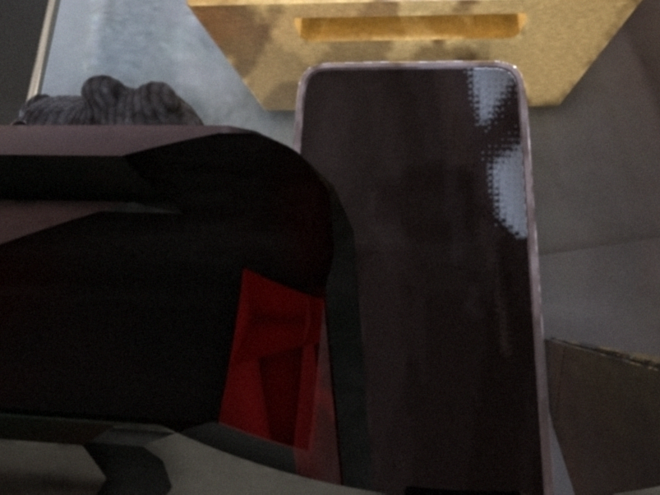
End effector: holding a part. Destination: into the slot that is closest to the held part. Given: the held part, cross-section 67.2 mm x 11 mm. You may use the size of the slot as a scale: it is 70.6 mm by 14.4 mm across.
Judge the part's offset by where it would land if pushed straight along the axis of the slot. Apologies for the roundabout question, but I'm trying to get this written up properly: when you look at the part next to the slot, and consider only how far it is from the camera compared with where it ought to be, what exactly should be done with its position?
Move it closer to the camera
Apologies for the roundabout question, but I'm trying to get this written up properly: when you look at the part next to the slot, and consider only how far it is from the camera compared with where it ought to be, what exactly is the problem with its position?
It's too far from the camera
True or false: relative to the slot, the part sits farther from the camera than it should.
True
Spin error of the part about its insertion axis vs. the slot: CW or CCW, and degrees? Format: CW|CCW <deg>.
CCW 2.7
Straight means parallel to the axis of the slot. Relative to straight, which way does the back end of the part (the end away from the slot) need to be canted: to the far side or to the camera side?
Camera side
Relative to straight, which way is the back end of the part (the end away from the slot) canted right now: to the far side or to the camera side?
Far side
